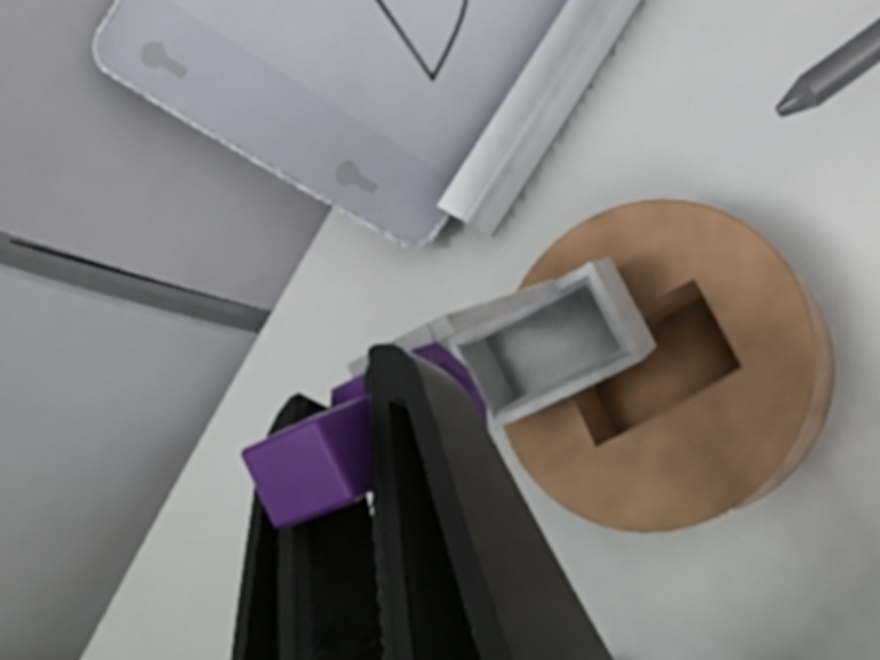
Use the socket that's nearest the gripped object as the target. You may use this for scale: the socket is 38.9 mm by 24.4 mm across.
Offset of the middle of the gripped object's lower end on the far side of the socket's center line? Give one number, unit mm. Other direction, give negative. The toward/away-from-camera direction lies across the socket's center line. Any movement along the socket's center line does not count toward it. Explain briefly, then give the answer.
Leading end at (561, 337), socket at (645, 363)
Gap along the axis ≈ 9.6 mm
Pushed straight in, it lands at (578, 342)
Its miss has a component of 70.3 px away from the camera
Scale that way ≈ 3.94 px/mm
Offset = 70.3 / 3.94 = 17.8 mm
Answer: 17.8

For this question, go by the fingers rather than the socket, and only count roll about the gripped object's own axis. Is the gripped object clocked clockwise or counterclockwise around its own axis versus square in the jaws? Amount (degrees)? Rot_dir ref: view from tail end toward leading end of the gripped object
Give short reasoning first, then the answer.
Across its leading end, its midline runs from (538, 293) to (584, 381)
Square in the fingers, that would run from (535, 296) to (588, 379)
So it's rolled about 5° clockwise
Answer: clockwise, 5°

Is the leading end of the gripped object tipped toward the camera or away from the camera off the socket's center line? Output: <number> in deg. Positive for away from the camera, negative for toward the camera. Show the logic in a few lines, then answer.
Leading end at (561, 337)
50 mm back along its center line: (477, 383)
If it were straight, that would be at (446, 303)
The difference has a component of 46.4 px toward the camera
At about 4.84 px/mm, that's 46.4 / 4.84 = 9.6 mm
Its tail end leans asin(9.6 / 50) = 11° that way, so its leading end points away from the camera
Answer: 11

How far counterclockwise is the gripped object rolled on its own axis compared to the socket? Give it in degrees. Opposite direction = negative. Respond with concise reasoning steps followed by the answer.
Across its leading end, its midline runs from (538, 293) to (584, 381)
Matched to the socket, that would run from (536, 295) to (586, 380)
So it's rolled about 3° clockwise
Answer: -3

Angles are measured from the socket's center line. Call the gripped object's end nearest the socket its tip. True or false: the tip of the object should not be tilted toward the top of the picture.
True

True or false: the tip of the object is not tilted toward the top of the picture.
False
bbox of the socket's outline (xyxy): [555, 276, 742, 447]
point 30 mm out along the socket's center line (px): (596, 350)
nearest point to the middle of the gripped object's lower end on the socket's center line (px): (631, 359)
